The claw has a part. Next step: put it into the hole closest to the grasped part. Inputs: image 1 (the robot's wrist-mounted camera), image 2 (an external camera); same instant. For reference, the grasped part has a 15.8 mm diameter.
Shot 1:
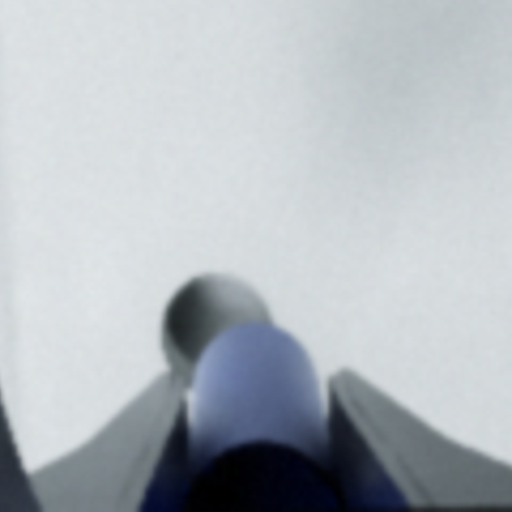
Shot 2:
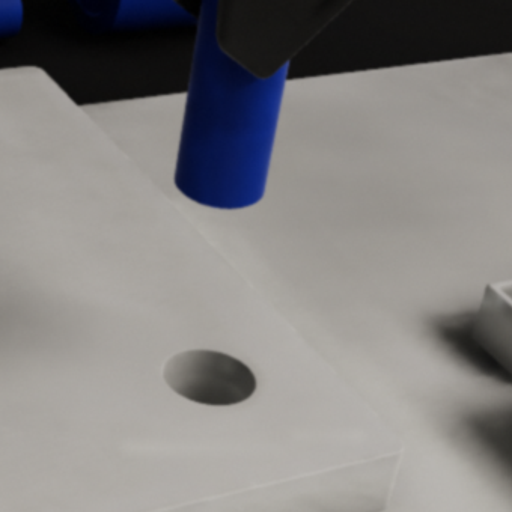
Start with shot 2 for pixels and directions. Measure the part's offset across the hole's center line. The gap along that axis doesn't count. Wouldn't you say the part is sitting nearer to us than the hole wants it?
No
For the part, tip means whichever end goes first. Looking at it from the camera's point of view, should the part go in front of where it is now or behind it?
front
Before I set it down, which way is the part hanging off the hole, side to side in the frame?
Left
